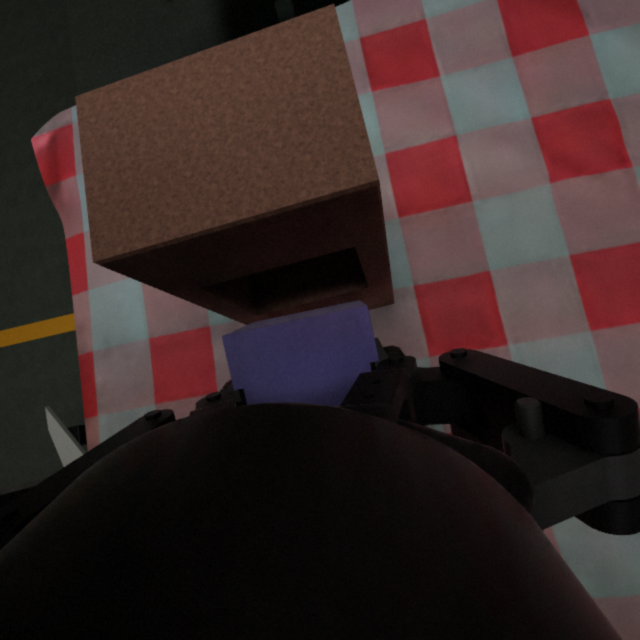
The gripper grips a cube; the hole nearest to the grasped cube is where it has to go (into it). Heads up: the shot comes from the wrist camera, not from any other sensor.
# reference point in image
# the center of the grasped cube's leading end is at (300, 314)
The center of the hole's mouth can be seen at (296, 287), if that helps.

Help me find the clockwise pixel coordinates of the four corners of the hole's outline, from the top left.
(200, 287), (354, 246), (369, 287), (256, 315)
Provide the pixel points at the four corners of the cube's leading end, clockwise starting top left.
(220, 334), (253, 322), (360, 299), (367, 303)
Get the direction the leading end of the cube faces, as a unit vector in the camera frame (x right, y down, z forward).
[-0.21, -0.98, -0.06]
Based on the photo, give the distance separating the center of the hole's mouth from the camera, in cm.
16.9 cm
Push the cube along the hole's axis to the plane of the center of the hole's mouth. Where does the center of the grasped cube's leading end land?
(295, 290)
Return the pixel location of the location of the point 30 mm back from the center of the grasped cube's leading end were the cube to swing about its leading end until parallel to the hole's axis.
(315, 389)
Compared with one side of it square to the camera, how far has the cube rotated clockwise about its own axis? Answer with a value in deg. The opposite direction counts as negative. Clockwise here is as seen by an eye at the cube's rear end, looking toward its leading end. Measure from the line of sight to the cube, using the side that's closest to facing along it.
-6
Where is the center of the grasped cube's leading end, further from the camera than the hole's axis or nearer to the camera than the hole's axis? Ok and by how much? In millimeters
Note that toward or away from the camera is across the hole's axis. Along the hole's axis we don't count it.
further, 4.1 mm
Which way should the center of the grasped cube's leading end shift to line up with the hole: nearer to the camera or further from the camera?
nearer
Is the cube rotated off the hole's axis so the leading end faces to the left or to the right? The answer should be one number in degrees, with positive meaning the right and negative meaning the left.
-1
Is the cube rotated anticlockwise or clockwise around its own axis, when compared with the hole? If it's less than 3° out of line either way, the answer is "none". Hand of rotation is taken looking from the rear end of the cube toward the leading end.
clockwise
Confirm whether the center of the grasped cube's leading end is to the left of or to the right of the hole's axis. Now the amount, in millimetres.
left, 0.4 mm
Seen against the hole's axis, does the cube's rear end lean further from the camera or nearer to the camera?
further
